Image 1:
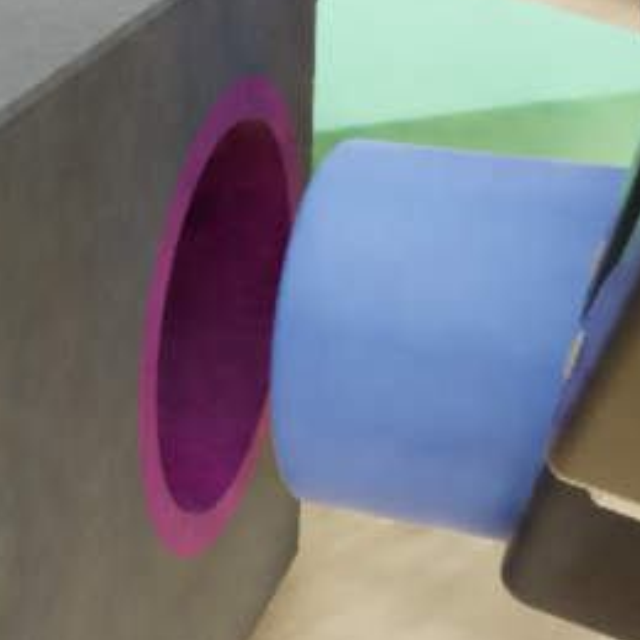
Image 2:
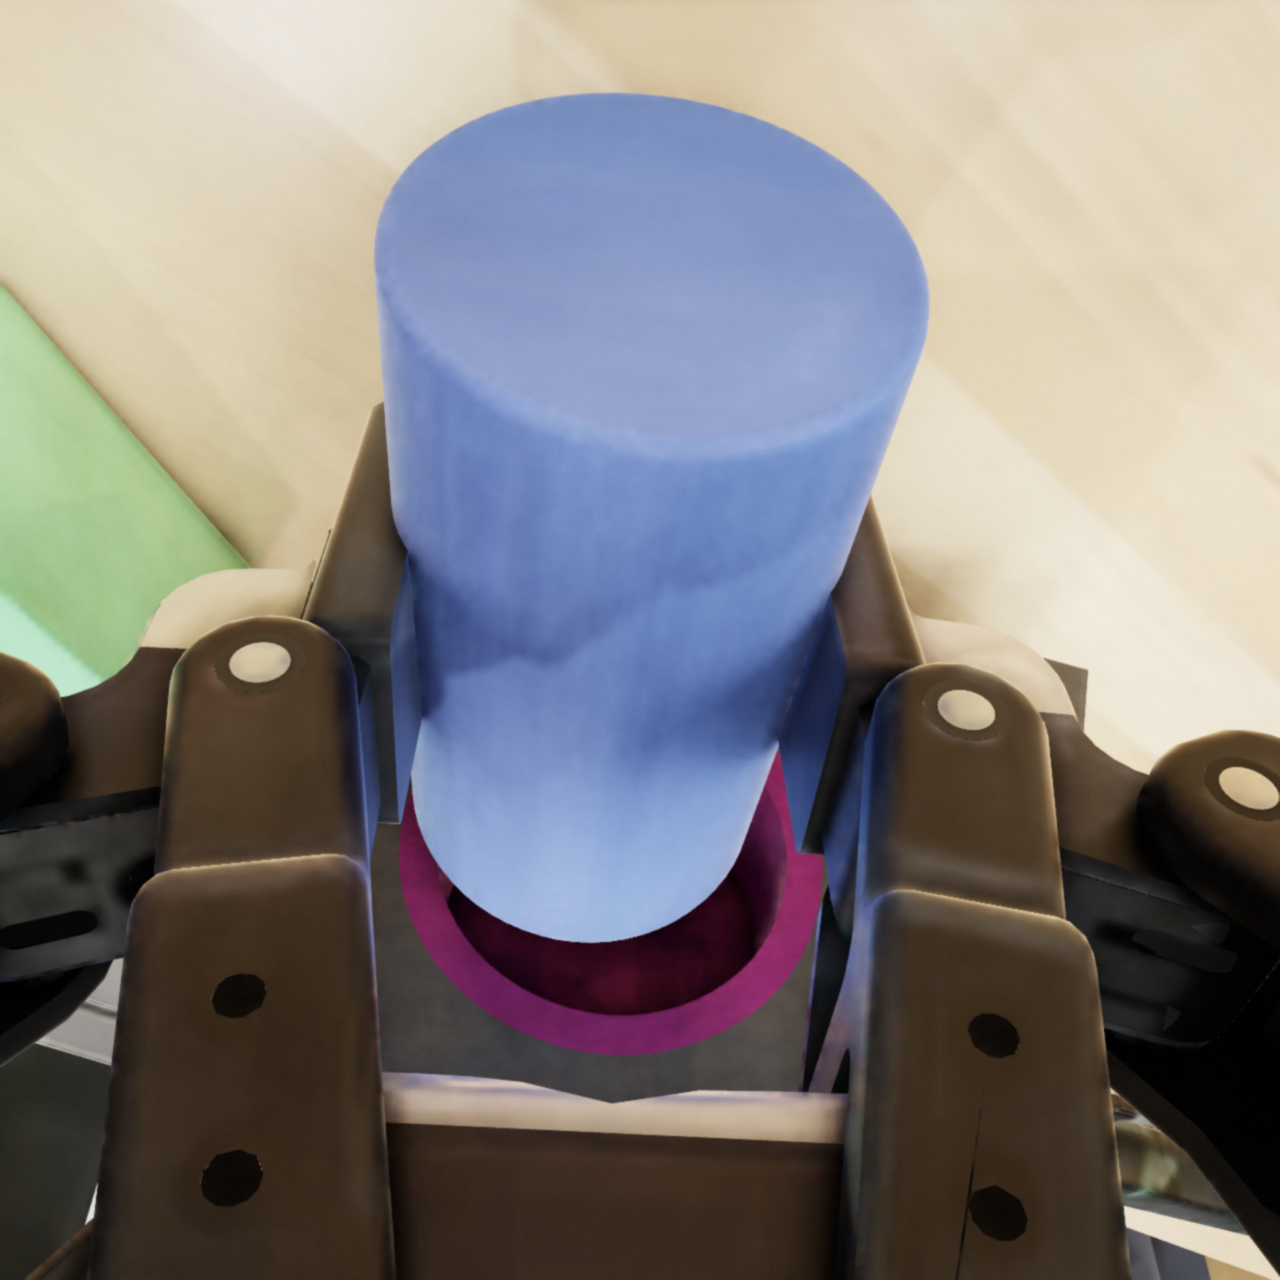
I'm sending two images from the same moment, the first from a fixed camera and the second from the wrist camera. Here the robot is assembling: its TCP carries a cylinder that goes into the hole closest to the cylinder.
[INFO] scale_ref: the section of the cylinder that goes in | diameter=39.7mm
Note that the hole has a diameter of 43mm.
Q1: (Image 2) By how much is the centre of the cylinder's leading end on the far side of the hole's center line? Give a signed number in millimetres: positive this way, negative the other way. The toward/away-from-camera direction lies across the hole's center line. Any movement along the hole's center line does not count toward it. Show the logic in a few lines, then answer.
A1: Image 2: leading end at (583, 785), hole at (613, 843)
Image 1: leading end at (326, 320), hole at (229, 317)
Let g be the gap along the axis, d the offset away from image 2's camera, and s the offset to the right in image 2
s ≈ -4.5 mm
In image 2 it looks 6.1 mm out along the axis: 0.5 g + 0.87 d + 0.03 s = 6.1
In image 1 it looks 10.2 mm out along the axis: 0.96 g + 0.18 d - 0.23 s = 10.2
Solving: g = 9.2 mm, d = 1.9 mm
Final answer: 1.9

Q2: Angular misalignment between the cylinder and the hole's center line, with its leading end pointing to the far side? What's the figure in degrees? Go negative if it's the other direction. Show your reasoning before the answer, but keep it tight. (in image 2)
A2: If it were straight, the cylinder would be seen about 32° from end-on
It's seen about 30° from end-on
Its back end leans 32 - 30 = 2° to the near side, so its leading end points to the far side
Final answer: 2

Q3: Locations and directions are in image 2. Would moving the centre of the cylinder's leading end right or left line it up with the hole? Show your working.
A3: Leading end at (583, 785), hole at (613, 843)
Gap along the axis ≈ 9.3 mm
Pushed straight in, it lands at (579, 825)
Its miss has a component of 36.4 px left
Scale that way ≈ 8.18 px/mm
Offset = 36.4 / 8.18 = 4.4 mm
Final answer: right

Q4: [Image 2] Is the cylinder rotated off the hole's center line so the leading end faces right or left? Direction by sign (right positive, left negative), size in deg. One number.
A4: -1
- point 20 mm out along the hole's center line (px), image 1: (415, 347)
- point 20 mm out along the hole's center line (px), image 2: (627, 752)
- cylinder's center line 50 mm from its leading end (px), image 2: (622, 495)
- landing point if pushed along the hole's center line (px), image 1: (243, 307)
